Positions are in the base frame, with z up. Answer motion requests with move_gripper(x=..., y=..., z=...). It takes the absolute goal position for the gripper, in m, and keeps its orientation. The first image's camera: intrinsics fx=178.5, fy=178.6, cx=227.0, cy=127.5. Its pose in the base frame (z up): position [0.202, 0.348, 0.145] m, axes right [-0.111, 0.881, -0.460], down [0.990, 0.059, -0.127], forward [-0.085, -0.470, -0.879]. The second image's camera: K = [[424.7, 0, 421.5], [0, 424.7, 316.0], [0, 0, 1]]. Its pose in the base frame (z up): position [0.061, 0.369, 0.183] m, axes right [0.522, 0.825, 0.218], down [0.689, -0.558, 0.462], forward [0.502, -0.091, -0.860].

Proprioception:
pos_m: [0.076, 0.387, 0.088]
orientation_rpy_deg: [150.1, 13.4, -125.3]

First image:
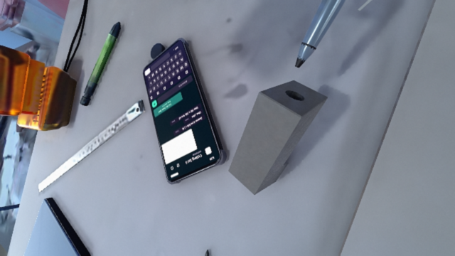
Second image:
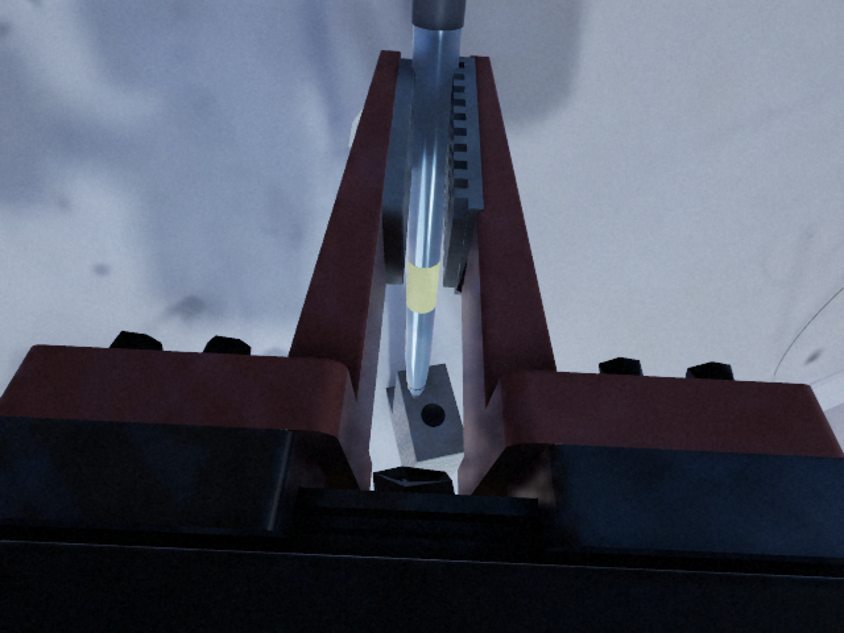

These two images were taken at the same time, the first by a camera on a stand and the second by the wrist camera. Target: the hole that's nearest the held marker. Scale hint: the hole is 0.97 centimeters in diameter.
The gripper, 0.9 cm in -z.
move_gripper(x=0.076, y=0.387, z=0.079)
